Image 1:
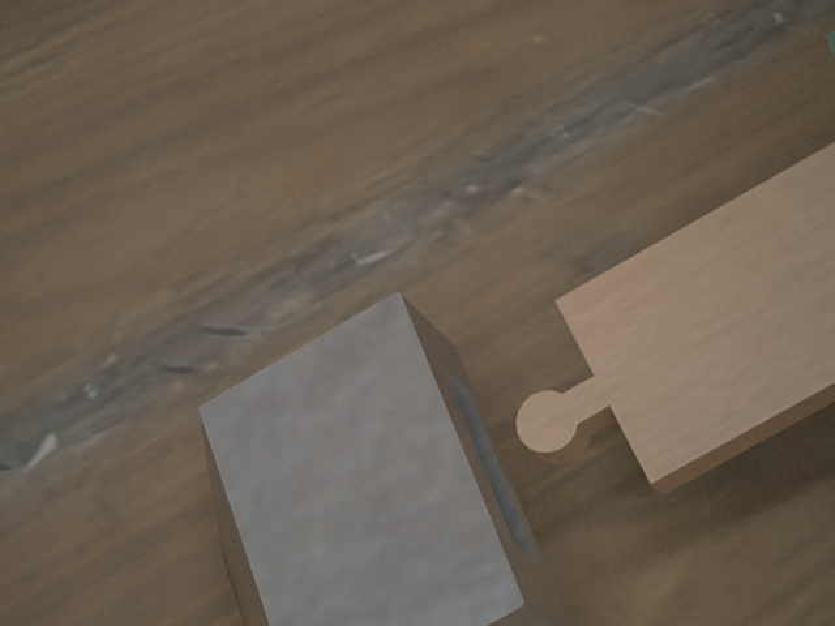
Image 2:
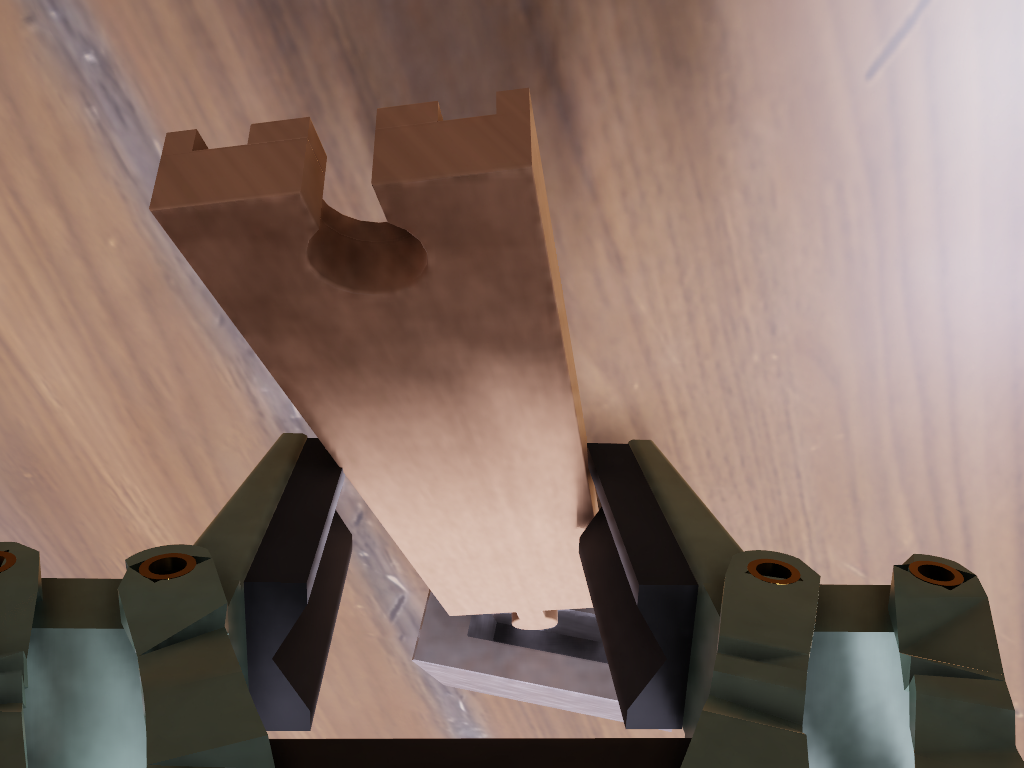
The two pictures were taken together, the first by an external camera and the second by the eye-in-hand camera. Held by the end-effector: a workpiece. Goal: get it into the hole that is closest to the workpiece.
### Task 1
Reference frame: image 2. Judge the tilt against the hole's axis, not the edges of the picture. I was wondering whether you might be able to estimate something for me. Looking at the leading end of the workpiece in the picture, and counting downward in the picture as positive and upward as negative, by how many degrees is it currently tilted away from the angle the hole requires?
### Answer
+3°
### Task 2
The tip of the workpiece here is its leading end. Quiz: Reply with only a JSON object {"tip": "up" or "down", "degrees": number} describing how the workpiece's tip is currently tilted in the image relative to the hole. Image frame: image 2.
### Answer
{"tip": "down", "degrees": 3}
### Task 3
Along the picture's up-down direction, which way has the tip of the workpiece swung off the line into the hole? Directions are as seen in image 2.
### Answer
Downward
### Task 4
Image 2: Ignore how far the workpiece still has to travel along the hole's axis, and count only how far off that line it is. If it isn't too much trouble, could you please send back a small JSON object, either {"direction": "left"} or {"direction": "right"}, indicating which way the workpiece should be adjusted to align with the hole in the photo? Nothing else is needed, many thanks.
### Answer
{"direction": "right"}
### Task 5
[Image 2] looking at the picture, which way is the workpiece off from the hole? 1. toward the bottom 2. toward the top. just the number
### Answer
2
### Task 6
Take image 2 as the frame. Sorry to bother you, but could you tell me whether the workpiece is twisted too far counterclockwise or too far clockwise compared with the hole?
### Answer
Counterclockwise
